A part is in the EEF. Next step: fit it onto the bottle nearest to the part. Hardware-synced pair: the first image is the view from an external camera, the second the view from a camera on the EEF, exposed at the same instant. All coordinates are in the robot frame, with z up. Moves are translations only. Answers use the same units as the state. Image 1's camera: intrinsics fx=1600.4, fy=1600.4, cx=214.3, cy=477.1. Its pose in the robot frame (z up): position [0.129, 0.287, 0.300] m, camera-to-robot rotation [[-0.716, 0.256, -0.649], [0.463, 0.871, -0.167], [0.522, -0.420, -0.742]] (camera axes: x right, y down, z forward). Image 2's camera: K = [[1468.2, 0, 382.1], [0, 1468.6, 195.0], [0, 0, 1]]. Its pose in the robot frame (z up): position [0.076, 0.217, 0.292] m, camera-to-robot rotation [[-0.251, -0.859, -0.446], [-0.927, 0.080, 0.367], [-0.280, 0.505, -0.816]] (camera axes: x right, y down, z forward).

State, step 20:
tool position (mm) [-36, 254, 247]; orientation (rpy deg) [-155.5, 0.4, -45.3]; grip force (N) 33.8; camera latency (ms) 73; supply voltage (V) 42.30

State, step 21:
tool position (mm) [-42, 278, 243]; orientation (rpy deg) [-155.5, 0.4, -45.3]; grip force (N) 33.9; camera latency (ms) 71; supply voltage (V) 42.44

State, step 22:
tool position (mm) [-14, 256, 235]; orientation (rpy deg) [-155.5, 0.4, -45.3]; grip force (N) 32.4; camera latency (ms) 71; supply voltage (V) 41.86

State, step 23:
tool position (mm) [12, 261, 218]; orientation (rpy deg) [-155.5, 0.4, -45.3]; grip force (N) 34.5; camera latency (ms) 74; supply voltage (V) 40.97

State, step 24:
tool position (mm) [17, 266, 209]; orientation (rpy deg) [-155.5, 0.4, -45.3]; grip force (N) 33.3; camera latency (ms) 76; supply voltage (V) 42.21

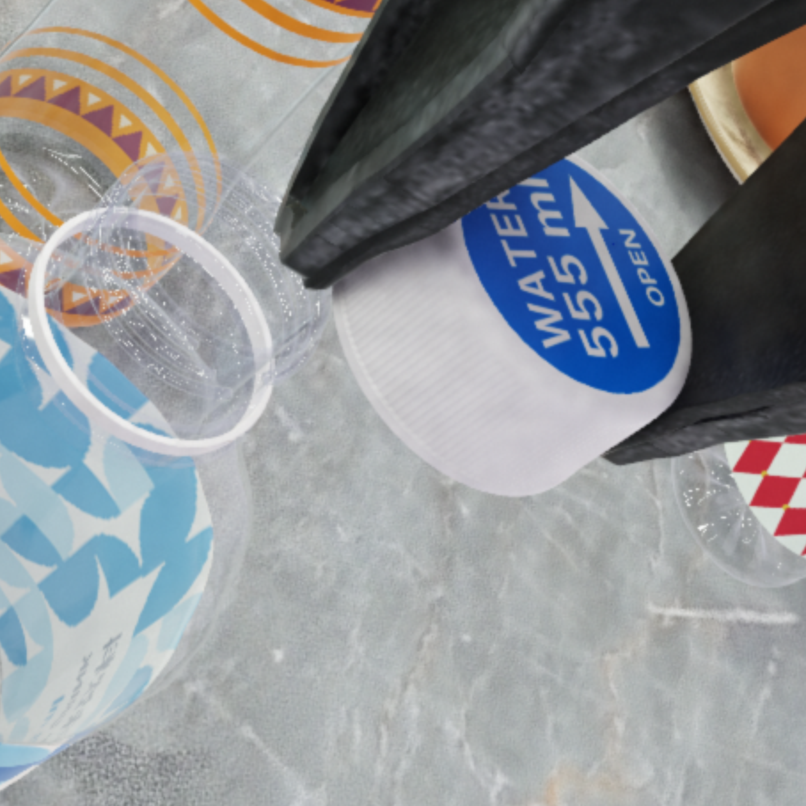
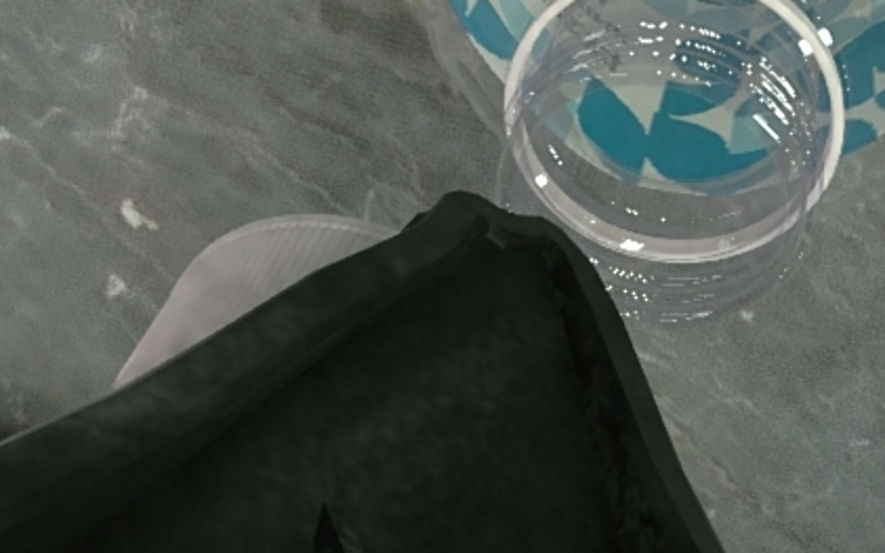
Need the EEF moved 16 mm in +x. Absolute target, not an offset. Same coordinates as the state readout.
[33, 266, 209]
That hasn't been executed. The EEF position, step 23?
[12, 261, 218]
